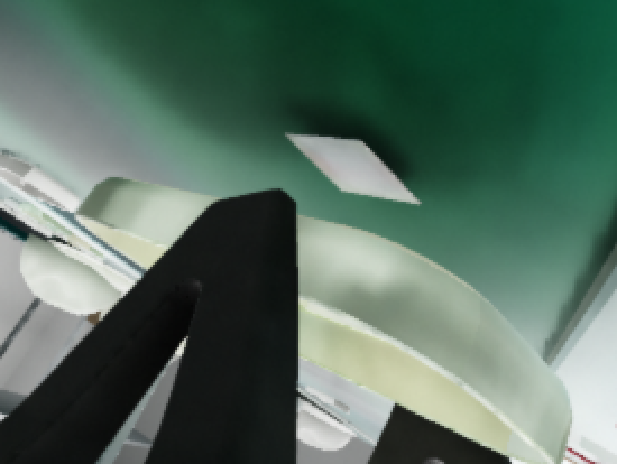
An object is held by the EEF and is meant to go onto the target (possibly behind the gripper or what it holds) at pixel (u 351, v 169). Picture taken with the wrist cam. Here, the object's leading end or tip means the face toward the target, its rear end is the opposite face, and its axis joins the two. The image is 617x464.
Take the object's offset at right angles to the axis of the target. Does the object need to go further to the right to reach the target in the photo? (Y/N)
Y
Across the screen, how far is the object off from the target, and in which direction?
1.0 mm to the left
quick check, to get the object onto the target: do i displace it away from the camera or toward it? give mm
away from the camera, 2.8 mm
